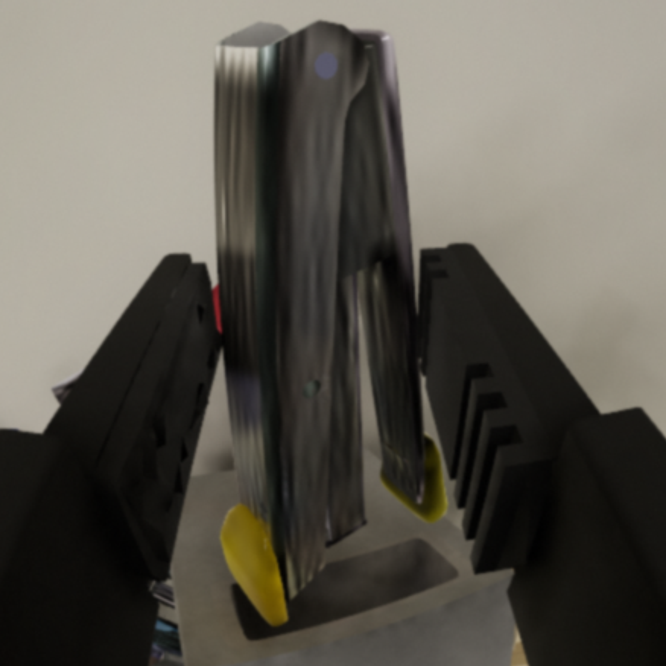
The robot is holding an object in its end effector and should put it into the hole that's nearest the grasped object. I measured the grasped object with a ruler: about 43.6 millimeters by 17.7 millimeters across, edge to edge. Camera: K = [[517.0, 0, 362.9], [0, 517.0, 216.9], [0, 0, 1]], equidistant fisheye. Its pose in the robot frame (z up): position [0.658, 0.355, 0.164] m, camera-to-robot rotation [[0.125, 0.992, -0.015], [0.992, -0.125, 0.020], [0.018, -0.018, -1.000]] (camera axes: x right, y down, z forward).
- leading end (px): [340, 543]
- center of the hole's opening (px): [344, 586]
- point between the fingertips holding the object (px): [320, 304]
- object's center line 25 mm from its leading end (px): [334, 468]
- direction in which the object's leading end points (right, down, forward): [0.02, 0.92, 0.39]
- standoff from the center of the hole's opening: 9.9 mm
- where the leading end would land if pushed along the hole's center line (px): [345, 579]
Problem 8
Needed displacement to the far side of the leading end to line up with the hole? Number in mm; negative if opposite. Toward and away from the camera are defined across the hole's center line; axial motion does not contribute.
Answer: -2.5
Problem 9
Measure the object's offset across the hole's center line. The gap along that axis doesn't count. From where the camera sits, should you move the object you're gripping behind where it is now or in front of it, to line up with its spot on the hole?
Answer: In front
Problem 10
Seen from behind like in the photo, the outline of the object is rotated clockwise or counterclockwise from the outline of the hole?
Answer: counterclockwise
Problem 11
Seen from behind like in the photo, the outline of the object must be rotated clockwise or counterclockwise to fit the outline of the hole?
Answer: clockwise
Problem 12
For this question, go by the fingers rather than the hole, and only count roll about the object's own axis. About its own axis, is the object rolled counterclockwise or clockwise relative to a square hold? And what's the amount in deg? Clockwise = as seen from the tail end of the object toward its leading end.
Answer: 33 degrees counterclockwise
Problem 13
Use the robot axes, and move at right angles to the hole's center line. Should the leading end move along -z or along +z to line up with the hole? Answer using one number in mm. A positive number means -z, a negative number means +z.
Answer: -2.5
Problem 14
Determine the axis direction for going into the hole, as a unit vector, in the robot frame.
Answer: [1.00, -0.05, 0.00]
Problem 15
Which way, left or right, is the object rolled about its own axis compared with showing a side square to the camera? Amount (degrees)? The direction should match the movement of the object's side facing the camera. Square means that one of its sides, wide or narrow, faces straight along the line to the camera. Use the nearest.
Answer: 32 degrees right
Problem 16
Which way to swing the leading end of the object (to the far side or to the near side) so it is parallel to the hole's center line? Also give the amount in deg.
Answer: 24 degrees to the near side
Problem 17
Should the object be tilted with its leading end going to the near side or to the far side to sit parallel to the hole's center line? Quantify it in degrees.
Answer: 24 degrees to the near side
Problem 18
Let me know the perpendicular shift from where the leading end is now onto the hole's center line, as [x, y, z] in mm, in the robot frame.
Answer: [0.0, 0.0, 2.5]
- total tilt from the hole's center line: 24 degrees
